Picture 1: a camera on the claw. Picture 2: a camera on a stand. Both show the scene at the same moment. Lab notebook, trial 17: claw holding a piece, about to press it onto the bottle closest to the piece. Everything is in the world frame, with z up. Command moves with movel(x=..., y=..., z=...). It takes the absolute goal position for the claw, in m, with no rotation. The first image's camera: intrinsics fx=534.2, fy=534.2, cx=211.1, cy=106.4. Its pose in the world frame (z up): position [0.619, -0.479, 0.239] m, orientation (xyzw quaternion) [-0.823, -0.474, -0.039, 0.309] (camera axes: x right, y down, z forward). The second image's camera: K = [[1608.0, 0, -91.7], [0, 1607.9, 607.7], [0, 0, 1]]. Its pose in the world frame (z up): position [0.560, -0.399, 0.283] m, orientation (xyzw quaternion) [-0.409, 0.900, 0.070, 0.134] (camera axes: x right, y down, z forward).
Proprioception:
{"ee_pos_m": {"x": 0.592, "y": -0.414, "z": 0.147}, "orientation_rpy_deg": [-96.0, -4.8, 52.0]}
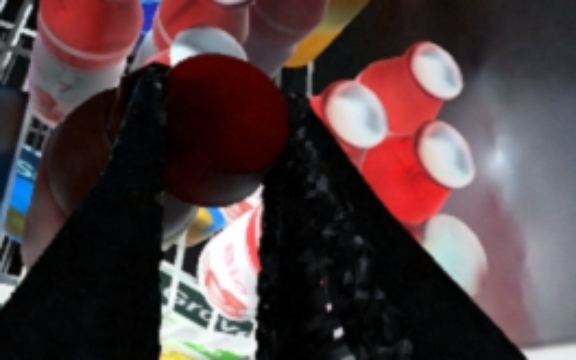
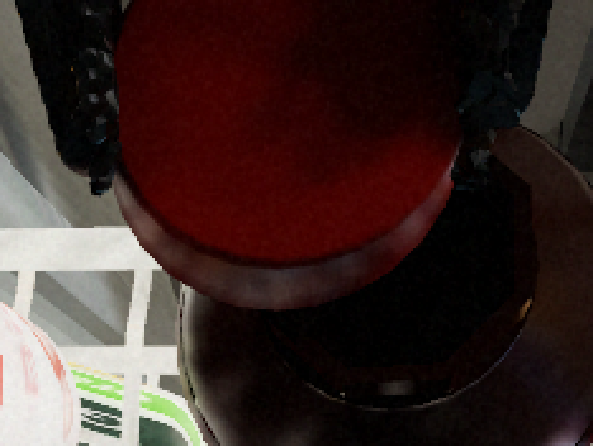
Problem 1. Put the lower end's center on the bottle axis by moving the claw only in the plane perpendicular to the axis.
movel(x=0.578, y=-0.414, z=0.147)
